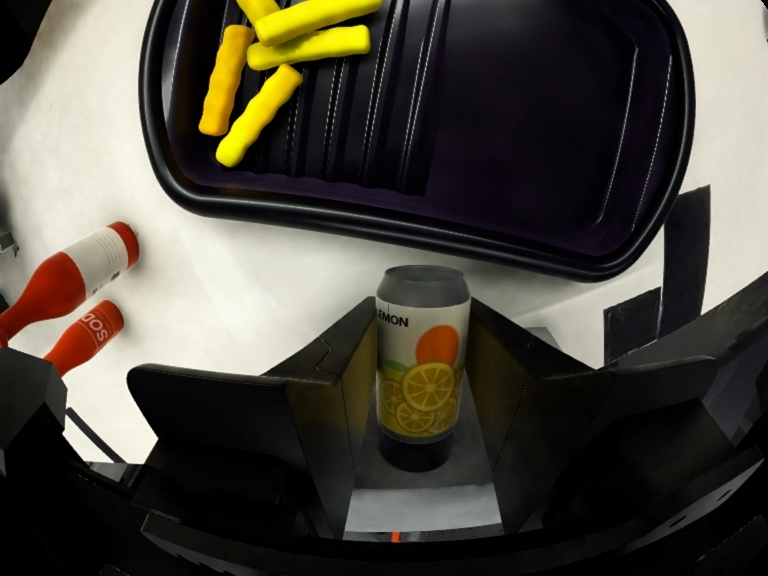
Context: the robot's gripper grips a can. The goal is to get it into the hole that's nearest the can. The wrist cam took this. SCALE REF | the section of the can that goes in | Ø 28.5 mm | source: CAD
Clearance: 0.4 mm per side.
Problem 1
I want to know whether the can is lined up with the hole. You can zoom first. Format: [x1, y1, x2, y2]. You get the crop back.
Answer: [230, 230, 550, 550]
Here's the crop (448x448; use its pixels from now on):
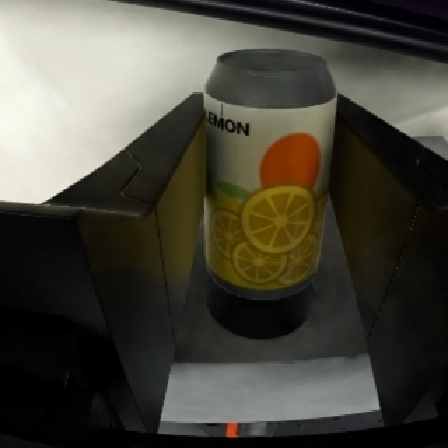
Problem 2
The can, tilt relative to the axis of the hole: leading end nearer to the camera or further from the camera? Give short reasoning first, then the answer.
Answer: Leading end at [261, 265]
50 mm back along its center line: [271, 71]
If it were straight, that would be at [278, 91]
The difference has a component of 24.3 px further from the camera
At about 2.27 px/mm, that's 24.3 / 2.27 = 10.7 mm
Its rear end leans asin(10.7 / 50) = 12° that way, so its leading end points nearer to the camera
Answer: Nearer
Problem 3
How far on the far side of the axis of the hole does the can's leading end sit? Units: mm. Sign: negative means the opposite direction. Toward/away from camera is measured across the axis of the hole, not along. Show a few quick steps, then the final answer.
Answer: Leading end at [261, 265], hole at [260, 293]
Gap along the axis ≈ 9.6 mm
Pushed straight in, it lands at [259, 287]
Its miss has a component of 5.3 px further from the camera
Scale that way ≈ 2.93 px/mm
Offset = 5.3 / 2.93 = 1.8 mm
Answer: 1.8
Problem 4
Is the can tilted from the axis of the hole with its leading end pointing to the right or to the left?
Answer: Right
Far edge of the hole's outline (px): [264, 253]
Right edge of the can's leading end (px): [317, 268]
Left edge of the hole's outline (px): [205, 286]
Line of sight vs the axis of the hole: 37°
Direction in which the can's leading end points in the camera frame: [0.00, 0.97, 0.25]
